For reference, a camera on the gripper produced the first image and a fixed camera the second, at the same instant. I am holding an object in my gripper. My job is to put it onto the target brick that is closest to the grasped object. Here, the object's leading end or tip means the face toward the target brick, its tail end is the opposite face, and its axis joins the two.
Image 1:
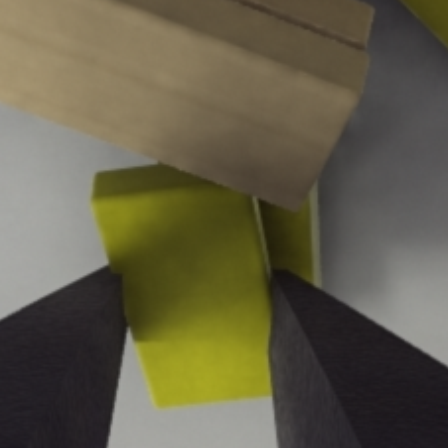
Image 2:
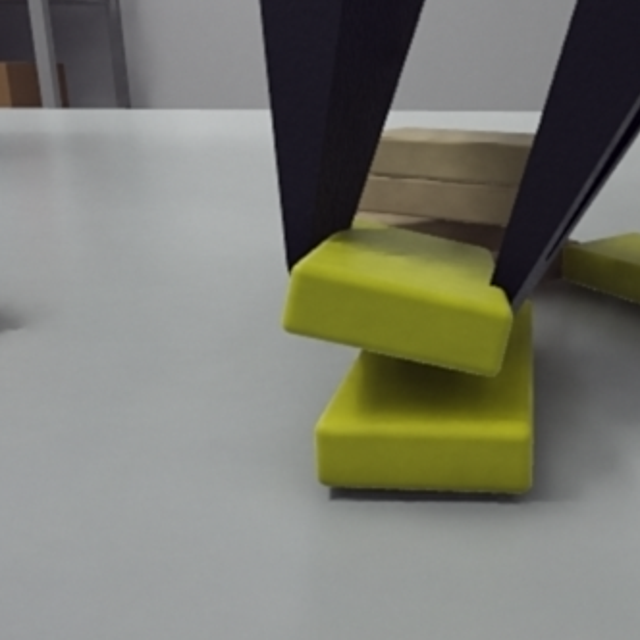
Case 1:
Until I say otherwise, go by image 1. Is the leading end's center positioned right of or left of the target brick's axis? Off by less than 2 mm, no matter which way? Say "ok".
left
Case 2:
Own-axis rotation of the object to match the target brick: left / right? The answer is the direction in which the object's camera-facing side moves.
right
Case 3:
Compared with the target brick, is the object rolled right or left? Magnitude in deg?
7 degrees left
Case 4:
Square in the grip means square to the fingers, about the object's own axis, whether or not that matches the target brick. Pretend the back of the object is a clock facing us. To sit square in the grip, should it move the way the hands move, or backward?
It should move the way the hands move, 12°.
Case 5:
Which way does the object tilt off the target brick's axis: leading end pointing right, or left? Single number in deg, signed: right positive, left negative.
-10
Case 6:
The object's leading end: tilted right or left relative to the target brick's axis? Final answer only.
left
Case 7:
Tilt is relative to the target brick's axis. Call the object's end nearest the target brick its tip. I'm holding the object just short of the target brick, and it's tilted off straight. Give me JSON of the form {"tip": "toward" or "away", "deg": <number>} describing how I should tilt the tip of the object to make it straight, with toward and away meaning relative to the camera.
{"tip": "toward", "deg": 10}
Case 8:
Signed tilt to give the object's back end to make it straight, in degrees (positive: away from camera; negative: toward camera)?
+10°
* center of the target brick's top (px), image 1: [238, 256]
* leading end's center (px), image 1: [198, 273]
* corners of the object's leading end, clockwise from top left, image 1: [91, 169], [248, 148], [289, 363], [155, 378]
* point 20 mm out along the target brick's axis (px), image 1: [208, 365]
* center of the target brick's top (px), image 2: [443, 347]
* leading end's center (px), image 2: [403, 308]
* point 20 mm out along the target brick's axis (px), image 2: [441, 186]
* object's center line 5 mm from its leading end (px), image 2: [412, 269]
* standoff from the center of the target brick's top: 4.6 mm
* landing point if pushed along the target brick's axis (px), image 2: [403, 344]
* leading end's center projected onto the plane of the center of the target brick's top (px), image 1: [205, 249]
